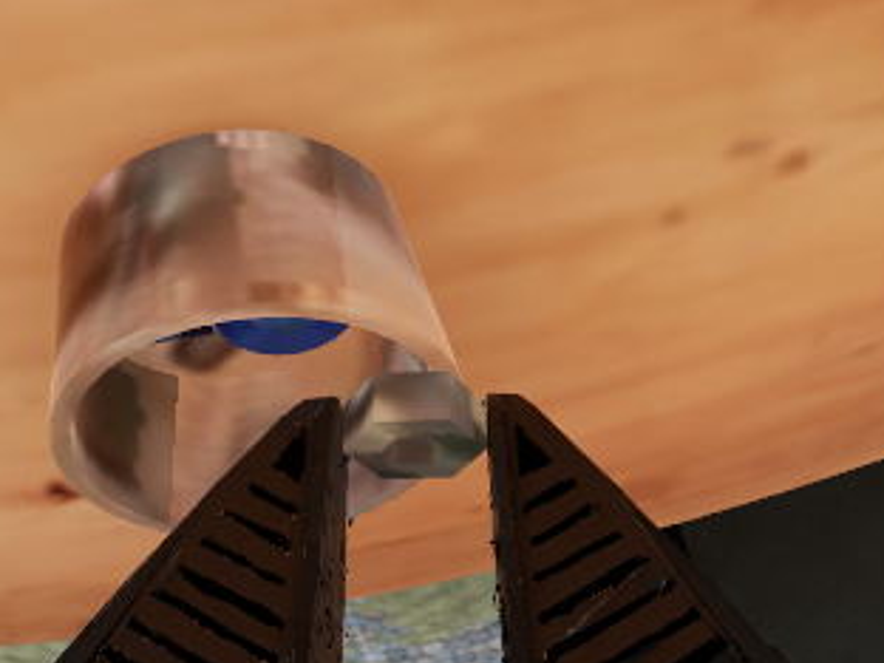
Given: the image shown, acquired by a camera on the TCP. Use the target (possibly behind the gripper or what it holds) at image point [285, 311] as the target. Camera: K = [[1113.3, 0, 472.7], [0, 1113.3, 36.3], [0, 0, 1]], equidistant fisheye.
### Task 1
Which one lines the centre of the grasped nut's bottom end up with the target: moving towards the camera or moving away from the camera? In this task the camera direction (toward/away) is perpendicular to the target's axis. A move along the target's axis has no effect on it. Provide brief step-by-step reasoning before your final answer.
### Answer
Leading end at [414, 403], target at [285, 311]
Gap along the axis ≈ 20.4 mm
Pushed straight on, it lands at [380, 245]
Its miss has a component of 51.5 px towards the camera
Scale that way ≈ 6.1 px/mm
Offset = 51.5 / 6.1 = 8.4 mm
Answer: Away
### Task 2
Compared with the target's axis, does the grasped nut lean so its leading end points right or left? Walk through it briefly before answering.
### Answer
Leading end at [414, 403]
10 mm back along its center line: [415, 500]
If it were straight, that would be at [434, 495]
The difference has a component of 20.0 px left
At about 11.49 px/mm, that's 20.0 / 11.49 = 1.7 mm
Its rear end leans asin(1.7 / 10) = 10° that way, so its leading end points right
Answer: Right
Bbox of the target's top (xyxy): [213, 263, 357, 355]
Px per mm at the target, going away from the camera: 5.8
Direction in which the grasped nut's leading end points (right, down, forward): [-0.04, -0.65, 0.76]
